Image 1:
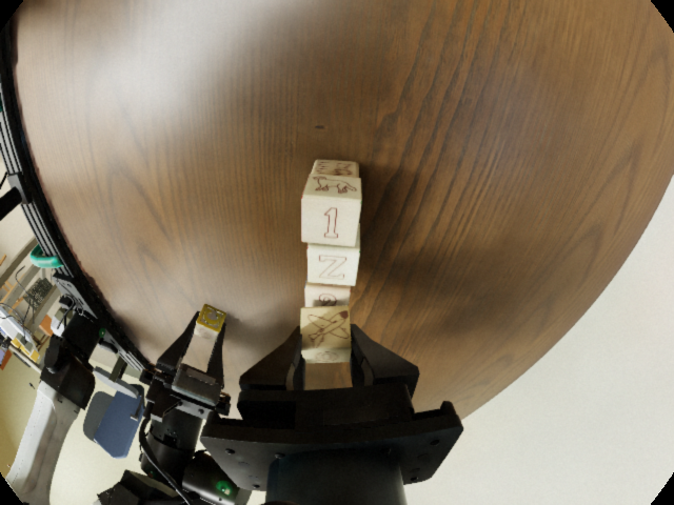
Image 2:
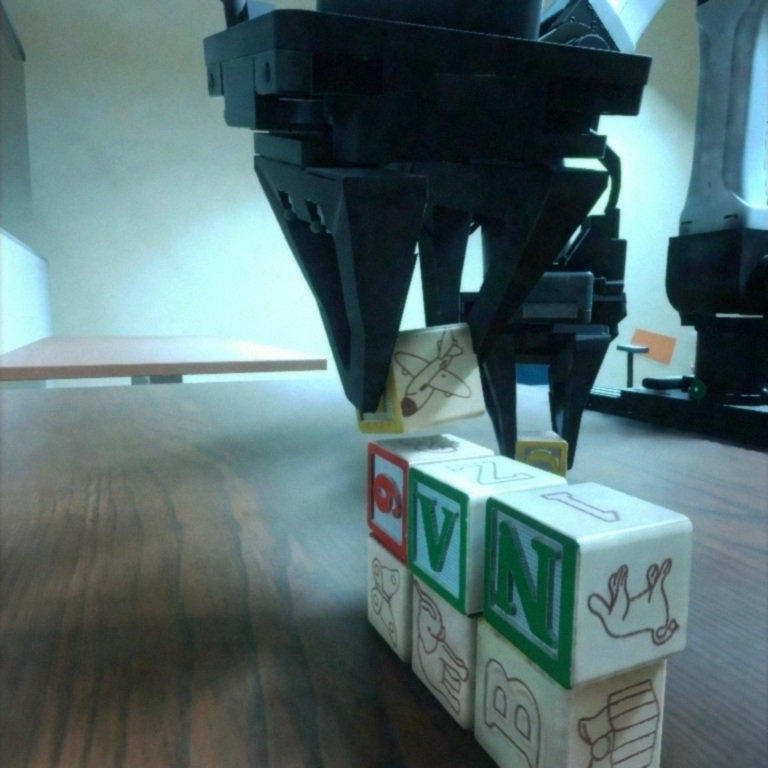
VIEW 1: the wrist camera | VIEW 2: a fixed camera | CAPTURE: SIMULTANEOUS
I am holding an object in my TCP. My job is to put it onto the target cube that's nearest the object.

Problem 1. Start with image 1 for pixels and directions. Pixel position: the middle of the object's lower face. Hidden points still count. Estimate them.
(325, 315)

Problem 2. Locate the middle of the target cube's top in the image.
(326, 304)

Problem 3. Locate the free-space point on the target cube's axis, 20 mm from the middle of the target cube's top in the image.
(324, 328)

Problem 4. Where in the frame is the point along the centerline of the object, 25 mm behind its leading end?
(326, 349)

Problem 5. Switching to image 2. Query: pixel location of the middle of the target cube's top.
(429, 444)

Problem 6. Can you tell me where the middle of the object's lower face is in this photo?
(420, 425)

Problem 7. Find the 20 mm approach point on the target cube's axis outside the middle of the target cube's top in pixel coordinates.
(430, 381)

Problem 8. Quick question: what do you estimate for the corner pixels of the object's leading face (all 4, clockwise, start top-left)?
(359, 433), (435, 417), (486, 416), (403, 434)

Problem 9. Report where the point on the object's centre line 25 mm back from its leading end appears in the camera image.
(408, 348)

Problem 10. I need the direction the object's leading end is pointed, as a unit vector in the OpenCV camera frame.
[0.16, 0.99, 0.01]

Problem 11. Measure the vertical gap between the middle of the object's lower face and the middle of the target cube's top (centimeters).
0.52 cm

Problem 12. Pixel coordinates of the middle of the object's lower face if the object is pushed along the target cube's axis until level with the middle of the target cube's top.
(420, 440)

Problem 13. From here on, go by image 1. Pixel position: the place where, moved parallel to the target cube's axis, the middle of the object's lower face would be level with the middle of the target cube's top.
(326, 309)

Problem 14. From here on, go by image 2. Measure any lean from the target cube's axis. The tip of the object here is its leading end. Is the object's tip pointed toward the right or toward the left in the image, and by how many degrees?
Toward the right, 10.3°

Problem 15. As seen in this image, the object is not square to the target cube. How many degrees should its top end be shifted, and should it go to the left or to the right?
10.3 degrees, to the right

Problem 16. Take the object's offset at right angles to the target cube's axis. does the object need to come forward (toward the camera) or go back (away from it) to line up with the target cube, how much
forward, 5.5 mm

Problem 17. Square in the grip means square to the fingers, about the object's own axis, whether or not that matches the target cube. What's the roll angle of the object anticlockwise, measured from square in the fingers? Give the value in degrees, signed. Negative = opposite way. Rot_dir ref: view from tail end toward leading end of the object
+0.8

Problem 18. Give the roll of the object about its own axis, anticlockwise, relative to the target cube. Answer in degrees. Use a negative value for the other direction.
+4.2

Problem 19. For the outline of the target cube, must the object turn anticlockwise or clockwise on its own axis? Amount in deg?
clockwise, 4.2°

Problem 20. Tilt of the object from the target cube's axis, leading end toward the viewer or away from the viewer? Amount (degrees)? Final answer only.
toward, 5.6°

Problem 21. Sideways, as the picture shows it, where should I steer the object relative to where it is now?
Further right

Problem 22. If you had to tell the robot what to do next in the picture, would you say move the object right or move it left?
I'd say move it right.

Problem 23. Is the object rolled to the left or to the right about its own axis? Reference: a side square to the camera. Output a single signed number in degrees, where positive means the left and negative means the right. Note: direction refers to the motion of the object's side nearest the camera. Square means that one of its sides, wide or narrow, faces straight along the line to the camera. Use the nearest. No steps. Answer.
-30.6
